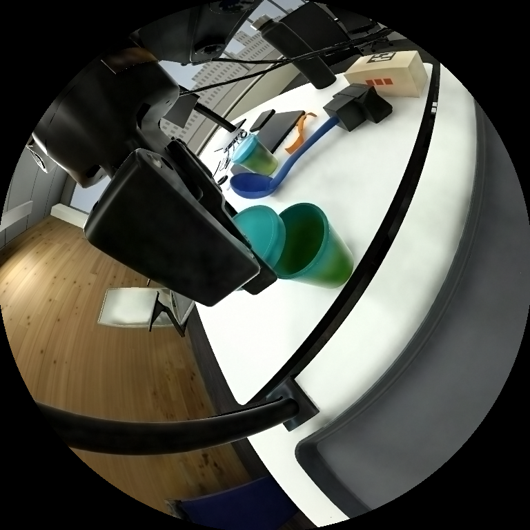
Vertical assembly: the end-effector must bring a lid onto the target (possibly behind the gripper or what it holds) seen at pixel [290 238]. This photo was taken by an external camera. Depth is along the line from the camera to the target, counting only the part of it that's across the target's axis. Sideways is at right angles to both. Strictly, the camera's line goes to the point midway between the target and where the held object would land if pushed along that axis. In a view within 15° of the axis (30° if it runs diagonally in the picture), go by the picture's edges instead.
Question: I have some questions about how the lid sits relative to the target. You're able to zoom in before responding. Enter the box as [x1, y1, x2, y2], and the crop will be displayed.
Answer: [170, 160, 360, 350]
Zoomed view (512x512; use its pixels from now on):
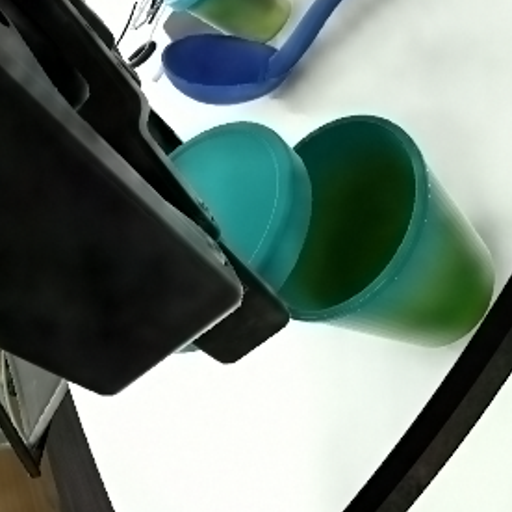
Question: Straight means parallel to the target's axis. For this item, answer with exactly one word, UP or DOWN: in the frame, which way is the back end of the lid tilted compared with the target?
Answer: UP
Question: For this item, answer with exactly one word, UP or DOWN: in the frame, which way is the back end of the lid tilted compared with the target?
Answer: UP
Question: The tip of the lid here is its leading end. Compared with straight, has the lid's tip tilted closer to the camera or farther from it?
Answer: Farther from the camera.
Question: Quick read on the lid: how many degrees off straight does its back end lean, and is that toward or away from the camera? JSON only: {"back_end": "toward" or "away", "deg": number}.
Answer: {"back_end": "toward", "deg": 4}
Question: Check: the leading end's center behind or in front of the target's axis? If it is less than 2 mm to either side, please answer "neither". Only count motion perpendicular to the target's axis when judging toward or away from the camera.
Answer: behind
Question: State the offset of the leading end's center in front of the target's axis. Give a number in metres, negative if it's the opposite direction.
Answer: -0.017
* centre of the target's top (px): [324, 210]
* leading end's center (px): [207, 237]
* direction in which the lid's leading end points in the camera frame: [0.58, 0.40, 0.71]
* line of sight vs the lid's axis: 53°
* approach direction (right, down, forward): [0.71, 0.29, 0.64]
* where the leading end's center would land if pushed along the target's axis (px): [256, 259]
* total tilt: 10°
